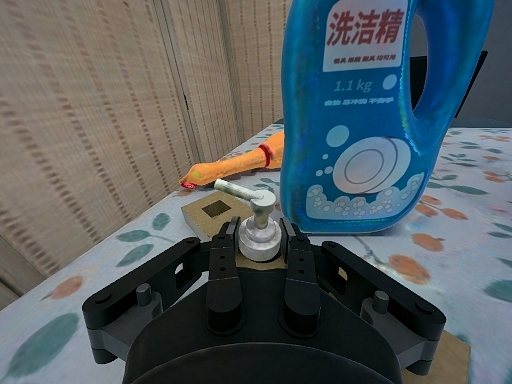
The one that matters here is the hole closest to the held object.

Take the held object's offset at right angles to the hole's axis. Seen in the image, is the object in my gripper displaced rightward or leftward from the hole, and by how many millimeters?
Leftward, 3.4 mm

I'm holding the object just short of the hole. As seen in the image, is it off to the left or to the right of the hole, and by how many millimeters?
To the left, 3.4 mm

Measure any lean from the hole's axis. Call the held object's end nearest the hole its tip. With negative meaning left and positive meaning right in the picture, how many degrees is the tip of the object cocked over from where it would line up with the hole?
-6°

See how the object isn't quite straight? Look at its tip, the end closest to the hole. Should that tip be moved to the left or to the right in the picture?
Right

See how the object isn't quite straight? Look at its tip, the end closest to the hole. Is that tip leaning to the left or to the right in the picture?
Left

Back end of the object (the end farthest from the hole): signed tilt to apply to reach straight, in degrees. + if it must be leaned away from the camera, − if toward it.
8°
